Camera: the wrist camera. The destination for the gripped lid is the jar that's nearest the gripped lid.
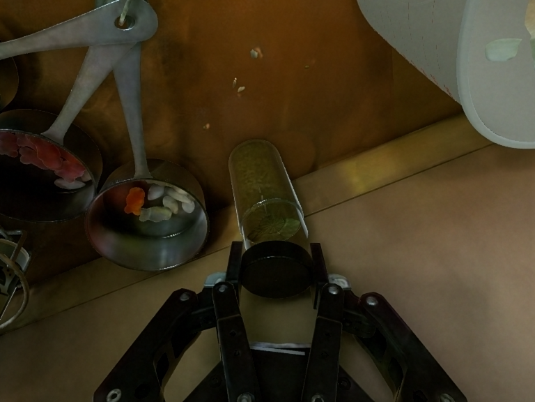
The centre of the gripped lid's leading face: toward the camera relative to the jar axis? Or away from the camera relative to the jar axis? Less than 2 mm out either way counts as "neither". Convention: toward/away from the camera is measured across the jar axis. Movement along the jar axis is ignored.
away
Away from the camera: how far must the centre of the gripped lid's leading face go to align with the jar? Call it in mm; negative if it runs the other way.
-14
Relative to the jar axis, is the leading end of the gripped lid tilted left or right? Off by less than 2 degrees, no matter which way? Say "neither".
right
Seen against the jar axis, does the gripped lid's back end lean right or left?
left
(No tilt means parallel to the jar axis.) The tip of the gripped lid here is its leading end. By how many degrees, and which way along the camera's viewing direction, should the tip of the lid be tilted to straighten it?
2° toward the camera
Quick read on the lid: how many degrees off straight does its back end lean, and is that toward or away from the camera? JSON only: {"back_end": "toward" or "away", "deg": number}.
{"back_end": "toward", "deg": 2}
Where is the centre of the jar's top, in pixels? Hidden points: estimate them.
(272, 225)
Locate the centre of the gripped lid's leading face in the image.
(276, 263)
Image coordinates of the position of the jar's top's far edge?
(277, 243)
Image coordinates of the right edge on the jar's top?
(300, 218)
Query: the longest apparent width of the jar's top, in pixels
57 px
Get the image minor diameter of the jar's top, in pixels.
38 px
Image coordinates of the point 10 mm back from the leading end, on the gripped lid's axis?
(276, 276)
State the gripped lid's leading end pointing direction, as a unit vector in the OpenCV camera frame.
[0.01, -0.67, 0.74]
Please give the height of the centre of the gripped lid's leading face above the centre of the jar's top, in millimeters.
19 mm
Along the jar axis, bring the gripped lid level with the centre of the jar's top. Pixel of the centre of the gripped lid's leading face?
(270, 240)
